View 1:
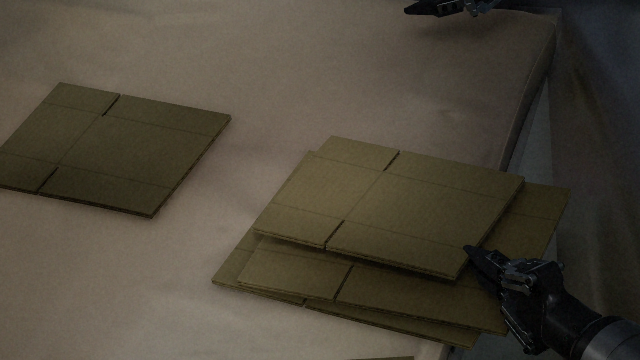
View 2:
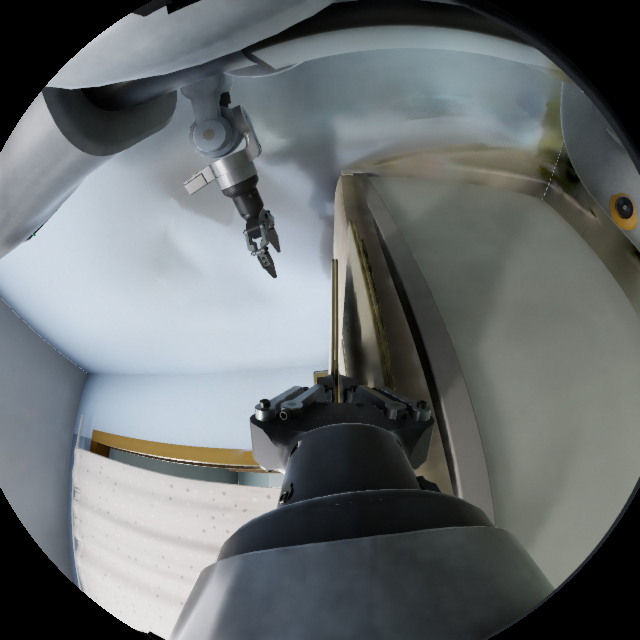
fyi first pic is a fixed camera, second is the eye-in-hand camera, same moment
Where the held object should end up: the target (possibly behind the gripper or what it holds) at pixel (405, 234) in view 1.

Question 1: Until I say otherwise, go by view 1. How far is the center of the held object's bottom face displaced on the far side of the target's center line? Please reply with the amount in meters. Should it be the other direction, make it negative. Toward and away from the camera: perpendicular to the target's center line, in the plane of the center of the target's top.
+0.0140
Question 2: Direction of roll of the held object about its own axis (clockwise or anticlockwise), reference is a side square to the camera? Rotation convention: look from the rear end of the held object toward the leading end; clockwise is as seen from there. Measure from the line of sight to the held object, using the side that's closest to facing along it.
clockwise
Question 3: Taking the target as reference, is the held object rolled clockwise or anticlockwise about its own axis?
clockwise
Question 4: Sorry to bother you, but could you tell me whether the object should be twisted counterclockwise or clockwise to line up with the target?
Counterclockwise
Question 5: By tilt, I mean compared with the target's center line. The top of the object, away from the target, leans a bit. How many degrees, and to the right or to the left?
4° to the right
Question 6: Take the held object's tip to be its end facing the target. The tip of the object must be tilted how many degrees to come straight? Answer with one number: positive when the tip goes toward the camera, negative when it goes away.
-5°
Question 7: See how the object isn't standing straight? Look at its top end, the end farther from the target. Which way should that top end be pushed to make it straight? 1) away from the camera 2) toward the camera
2
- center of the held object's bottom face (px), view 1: (389, 206)
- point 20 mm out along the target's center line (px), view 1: (404, 218)
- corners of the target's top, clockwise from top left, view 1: (317, 147), (572, 188), (506, 332), (234, 281)
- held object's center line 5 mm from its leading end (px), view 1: (389, 202)
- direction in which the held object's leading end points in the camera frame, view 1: [0.04, 0.83, 0.55]
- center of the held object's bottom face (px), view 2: (334, 361)
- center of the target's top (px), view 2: (355, 361)
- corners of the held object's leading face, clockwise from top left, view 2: (338, 258), (338, 426), (331, 428), (333, 331)
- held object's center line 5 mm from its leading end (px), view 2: (331, 361)
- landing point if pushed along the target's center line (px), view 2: (353, 359)
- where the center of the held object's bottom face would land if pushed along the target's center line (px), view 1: (392, 226)
